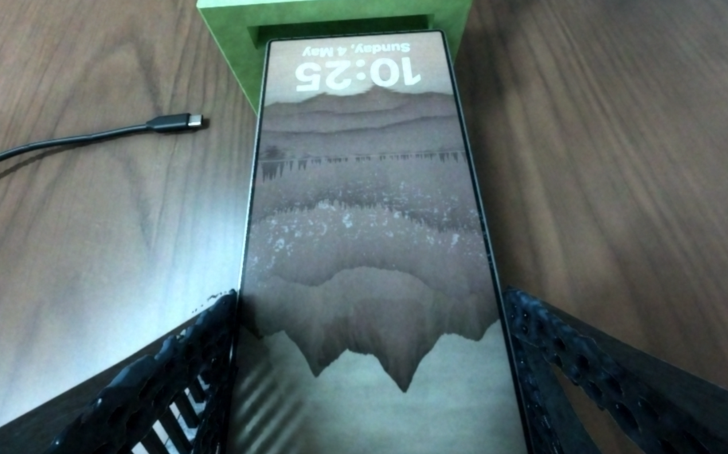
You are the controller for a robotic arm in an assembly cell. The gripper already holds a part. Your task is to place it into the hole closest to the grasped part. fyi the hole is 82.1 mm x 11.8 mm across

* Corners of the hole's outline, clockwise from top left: [246, 26], [435, 13], [430, 38], [256, 50]
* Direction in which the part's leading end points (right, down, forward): [-0.02, -0.92, 0.38]
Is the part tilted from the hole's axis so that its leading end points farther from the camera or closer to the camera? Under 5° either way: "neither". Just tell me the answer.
neither
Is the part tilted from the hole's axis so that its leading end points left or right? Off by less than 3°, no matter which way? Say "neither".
neither
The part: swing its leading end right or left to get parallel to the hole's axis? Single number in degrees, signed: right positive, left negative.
0
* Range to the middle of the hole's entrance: 15.7 cm
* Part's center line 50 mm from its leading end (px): [359, 131]
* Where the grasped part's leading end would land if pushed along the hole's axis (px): [356, 35]
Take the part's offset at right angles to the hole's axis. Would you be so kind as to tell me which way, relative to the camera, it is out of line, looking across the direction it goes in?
Away from the camera
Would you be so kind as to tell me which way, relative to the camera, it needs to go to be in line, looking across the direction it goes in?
Toward the camera
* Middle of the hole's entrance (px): [340, 32]
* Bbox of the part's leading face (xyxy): [270, 28, 443, 52]
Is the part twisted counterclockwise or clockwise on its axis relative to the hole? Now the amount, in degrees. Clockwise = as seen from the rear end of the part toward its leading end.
Clockwise, 1°
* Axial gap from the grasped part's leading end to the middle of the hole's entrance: 3.3 mm
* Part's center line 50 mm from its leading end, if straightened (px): [360, 132]
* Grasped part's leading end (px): [357, 40]
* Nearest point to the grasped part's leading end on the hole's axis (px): [341, 37]
